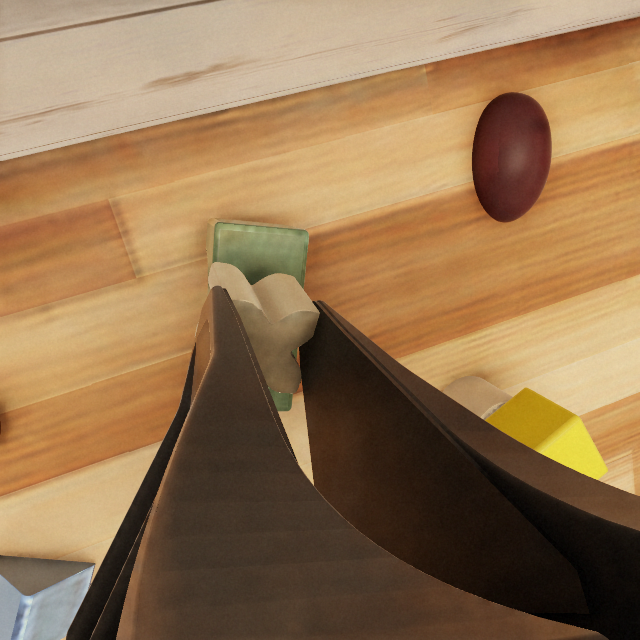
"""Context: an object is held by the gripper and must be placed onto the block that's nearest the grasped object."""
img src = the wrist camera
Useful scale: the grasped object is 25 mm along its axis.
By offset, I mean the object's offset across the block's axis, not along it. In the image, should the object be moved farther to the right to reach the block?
Yes

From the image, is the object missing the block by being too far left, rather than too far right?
Yes

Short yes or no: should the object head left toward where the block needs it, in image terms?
No

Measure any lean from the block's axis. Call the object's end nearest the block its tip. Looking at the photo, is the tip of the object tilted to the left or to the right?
To the left.

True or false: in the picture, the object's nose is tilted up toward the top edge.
True

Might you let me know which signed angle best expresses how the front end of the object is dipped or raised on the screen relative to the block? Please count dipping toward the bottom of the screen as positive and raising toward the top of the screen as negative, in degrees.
-12.4°

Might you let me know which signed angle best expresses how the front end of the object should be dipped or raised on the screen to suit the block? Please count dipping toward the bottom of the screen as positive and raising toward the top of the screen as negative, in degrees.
+12.4°

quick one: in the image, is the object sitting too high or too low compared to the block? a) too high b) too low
a

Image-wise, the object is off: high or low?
High

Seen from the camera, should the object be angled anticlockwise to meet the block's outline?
Yes
